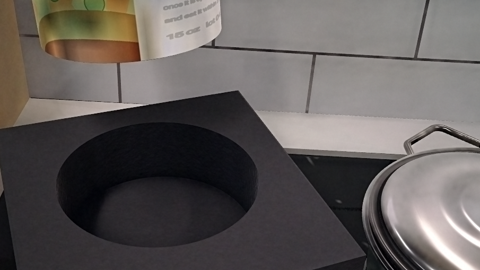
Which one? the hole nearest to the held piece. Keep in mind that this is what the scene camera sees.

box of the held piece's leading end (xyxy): [41, 9, 220, 64]

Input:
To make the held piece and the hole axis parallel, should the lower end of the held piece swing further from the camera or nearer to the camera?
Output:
further

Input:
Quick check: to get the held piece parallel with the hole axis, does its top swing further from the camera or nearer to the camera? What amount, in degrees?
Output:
nearer, 9°
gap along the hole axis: 33 mm
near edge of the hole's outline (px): (163,247)

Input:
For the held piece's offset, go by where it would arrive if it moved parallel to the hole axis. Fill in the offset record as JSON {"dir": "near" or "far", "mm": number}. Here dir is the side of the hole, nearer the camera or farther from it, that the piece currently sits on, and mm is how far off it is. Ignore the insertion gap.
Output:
{"dir": "far", "mm": 41}
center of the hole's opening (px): (159,176)
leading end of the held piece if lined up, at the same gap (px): (156,91)
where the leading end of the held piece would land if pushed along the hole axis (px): (136,111)
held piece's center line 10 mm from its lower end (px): (128,5)

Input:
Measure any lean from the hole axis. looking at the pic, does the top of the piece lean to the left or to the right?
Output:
left
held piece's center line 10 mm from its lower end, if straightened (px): (131,6)
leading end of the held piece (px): (132,33)
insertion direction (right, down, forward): [-0.04, 0.81, 0.58]
